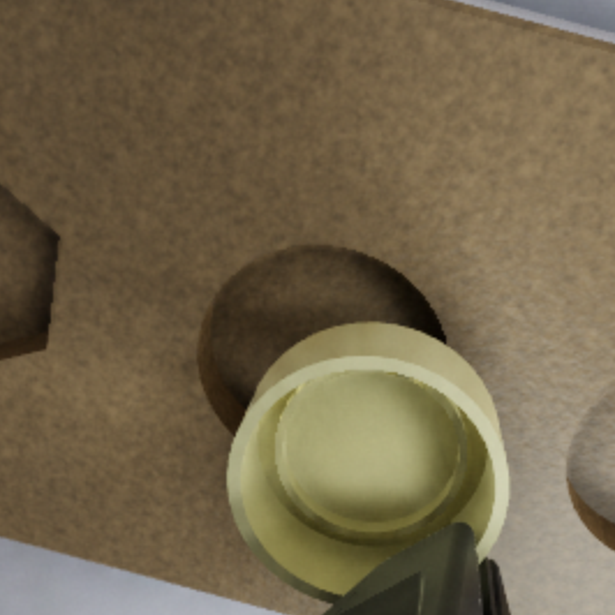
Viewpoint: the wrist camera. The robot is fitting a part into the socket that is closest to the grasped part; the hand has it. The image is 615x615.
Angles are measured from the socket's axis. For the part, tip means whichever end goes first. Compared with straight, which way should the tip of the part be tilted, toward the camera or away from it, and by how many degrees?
Toward the camera, 6°
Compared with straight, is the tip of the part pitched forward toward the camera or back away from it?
The tip is pitched back away from the camera.
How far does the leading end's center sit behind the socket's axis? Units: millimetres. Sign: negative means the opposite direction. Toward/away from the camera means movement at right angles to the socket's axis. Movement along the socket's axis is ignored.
4.0
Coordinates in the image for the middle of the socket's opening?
x=321, y=366
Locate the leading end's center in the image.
x=371, y=440
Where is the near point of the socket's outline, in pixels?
x=344, y=247
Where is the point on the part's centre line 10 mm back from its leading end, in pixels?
x=367, y=477
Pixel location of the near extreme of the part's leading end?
x=398, y=322
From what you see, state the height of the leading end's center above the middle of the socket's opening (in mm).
9.0 mm
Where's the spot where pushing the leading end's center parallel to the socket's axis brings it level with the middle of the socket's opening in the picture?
x=376, y=406
